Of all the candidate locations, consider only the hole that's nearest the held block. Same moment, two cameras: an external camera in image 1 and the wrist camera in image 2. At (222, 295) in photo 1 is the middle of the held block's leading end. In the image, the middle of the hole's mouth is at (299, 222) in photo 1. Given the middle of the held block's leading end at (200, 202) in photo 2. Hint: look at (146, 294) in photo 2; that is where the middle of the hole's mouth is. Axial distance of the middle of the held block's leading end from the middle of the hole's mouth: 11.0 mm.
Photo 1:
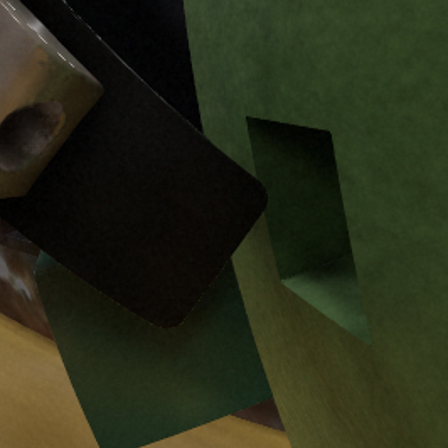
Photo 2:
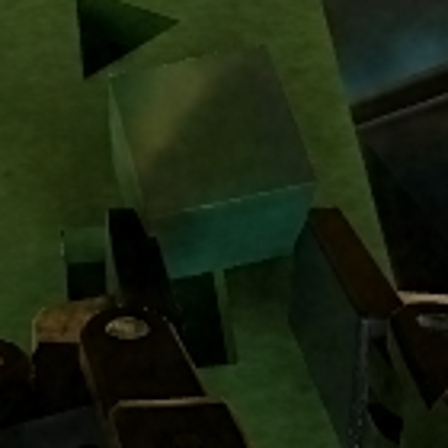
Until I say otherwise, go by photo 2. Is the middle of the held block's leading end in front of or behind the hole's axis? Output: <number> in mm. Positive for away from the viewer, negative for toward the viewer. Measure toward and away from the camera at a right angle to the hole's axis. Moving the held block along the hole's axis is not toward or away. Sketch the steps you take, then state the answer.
Photo 2: leading end at (200, 202), hole at (146, 294)
Photo 1: leading end at (222, 295), hole at (299, 222)
Let g be the gap along the axis, d the offset away from photo 2's camera, and s the offset to the right in photo 2
s ≈ 8.3 mm
In photo 2 it looks 15.5 mm out along the axis: 0.39 g + 0.92 d - 0.05 s = 15.5
In photo 1 it looks 15.1 mm out along the axis: 0.93 g + 0.18 d + 0.31 s = 15.1
Solving: g = 11.0 mm, d = 12.6 mm
So: 12.6

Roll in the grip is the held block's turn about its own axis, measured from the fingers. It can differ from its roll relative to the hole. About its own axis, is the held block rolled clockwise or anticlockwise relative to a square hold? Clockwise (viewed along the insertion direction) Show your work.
Across its leading end, its midline runs from (127, 218) to (271, 186)
Square in the fingers, that would run from (125, 205) to (275, 199)
So it's rolled about 11° anticlockwise
So: anticlockwise

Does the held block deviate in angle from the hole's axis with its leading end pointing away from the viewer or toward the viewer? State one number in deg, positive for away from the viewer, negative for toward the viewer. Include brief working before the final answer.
If it were straight, the held block would be seen about 28° from end-on
It's seen about 27° from end-on
Its tail end leans 28 - 27 = 1° toward the viewer, so its leading end points away from the viewer
So: 1

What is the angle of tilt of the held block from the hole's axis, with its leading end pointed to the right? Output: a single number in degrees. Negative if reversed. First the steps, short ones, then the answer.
Leading end at (200, 202)
20 mm back along its center line: (208, 143)
If it were straight, that would be at (206, 141)
The difference has a component of 1.8 px to the right
At about 6.59 px/mm, that's 1.8 / 6.59 = 0.3 mm
Its tail end leans asin(0.3 / 20) = 1° that way, so its leading end points to the left
So: -1

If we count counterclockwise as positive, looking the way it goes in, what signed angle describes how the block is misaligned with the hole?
8°

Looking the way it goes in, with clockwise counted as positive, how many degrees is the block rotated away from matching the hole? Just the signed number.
-8
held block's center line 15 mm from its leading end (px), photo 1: (129, 324)
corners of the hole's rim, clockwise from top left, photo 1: (245, 115), (330, 131), (372, 347), (280, 282)
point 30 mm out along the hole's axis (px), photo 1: (86, 290)
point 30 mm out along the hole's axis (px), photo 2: (146, 214)
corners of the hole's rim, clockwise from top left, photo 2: (60, 229), (214, 215), (239, 364), (72, 379)
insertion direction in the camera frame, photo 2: [0.06, 0.53, 0.85]
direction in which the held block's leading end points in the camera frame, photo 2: [0.05, 0.51, 0.86]
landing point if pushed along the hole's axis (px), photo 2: (197, 231)
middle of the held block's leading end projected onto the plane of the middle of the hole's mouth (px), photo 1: (285, 272)
